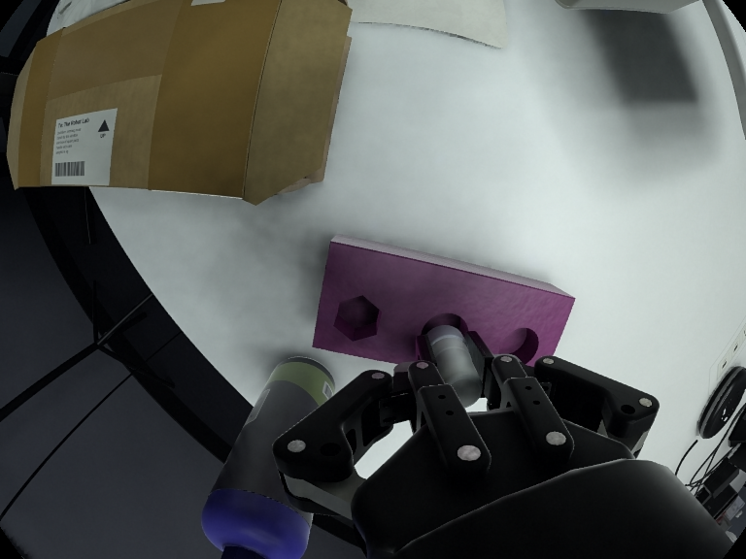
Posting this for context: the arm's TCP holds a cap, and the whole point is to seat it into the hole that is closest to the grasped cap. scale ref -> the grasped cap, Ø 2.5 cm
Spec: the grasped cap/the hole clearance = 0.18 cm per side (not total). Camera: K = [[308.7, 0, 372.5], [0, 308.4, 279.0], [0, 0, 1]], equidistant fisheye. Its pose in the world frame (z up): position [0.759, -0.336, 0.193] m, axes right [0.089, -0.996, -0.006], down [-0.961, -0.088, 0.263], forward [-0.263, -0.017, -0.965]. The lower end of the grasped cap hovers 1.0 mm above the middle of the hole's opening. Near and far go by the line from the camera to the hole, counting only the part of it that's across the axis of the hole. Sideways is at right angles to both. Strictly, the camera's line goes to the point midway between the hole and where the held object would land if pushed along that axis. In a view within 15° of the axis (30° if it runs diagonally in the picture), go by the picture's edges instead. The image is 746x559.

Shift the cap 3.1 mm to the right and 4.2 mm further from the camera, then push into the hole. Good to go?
Not yet. That move goes the wrong way. Tilt the cap's tail end 3° further from the camera, pivoting on its leading end. Move the cap 3.1 mm to the right and 4.2 mm nearer to the camera. Then push it straight in.
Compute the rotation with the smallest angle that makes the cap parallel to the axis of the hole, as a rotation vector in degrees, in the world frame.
[2, -2, 0]
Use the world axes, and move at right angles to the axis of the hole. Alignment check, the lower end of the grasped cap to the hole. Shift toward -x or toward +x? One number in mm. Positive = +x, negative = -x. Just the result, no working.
5.2
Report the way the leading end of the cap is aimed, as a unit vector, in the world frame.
[-0.04, -0.03, -1.00]
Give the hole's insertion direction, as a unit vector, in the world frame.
[0.00, 0.00, -1.00]
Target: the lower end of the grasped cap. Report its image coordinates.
[443, 344]
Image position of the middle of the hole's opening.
[444, 336]
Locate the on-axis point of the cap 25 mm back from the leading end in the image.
[451, 365]
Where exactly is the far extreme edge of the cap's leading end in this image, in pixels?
[450, 361]
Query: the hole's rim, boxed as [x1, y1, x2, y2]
[420, 313, 468, 357]
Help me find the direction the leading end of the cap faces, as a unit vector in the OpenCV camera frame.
[0.03, -0.22, 0.97]
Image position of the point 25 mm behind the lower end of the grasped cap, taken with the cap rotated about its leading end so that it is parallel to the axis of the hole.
[452, 366]
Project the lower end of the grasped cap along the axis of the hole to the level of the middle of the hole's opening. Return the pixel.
[442, 343]
